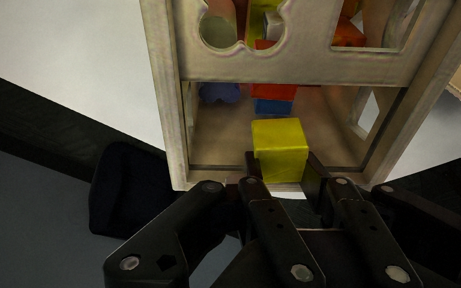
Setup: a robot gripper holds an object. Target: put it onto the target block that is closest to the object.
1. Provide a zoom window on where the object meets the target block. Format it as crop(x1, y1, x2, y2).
crop(210, 80, 340, 210)
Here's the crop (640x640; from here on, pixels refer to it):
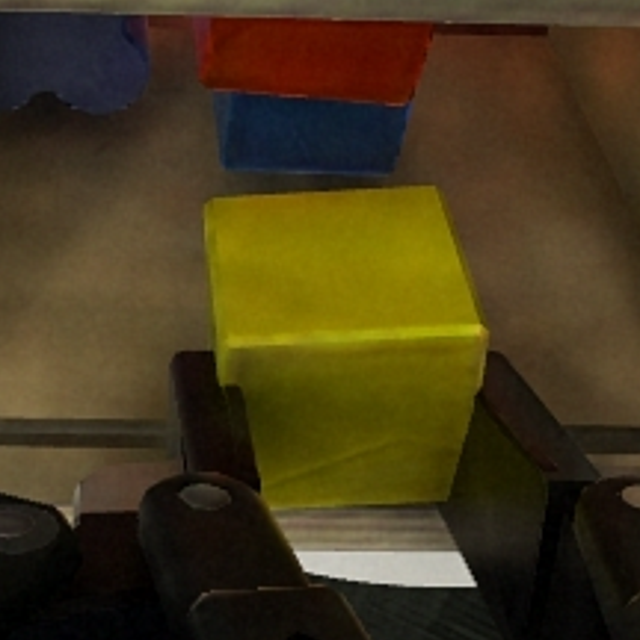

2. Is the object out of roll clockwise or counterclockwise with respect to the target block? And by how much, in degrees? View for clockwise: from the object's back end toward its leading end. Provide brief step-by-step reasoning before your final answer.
Across its leading end, its midline runs from (205, 284) to (432, 271)
Matched to the target block, that would run from (205, 273) to (430, 282)
So it's rolled about 7° counterclockwise
Final answer: counterclockwise, 7 degrees

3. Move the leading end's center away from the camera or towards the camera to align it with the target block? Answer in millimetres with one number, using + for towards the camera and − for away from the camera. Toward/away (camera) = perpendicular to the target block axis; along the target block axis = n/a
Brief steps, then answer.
Leading end at (318, 278), target block at (322, 101)
Gap along the axis ≈ 44.5 mm
Pushed straight on, it lands at (283, 96)
Its miss has a component of 13.9 px towards the camera
Scale that way ≈ 5.24 px/mm
Offset = 13.9 / 5.24 = 2.7 mm
Final answer: -2.7

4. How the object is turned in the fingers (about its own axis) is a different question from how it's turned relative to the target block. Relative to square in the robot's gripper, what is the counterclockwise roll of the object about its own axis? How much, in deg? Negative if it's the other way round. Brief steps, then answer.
Across its leading end, its midline runs from (205, 284) to (432, 271)
Square in the fingers, that would run from (205, 275) to (431, 280)
So it's rolled about 6° counterclockwise
Final answer: 6

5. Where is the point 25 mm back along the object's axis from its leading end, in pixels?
(344, 411)

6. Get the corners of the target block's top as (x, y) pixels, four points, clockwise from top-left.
(242, 15), (434, 24), (395, 180), (220, 173)

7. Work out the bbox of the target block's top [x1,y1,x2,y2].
[220, 15, 434, 180]

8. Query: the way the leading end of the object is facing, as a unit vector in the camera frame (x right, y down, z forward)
[0.00, -0.66, 0.75]

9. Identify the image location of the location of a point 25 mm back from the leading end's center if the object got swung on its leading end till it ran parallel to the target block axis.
(345, 412)
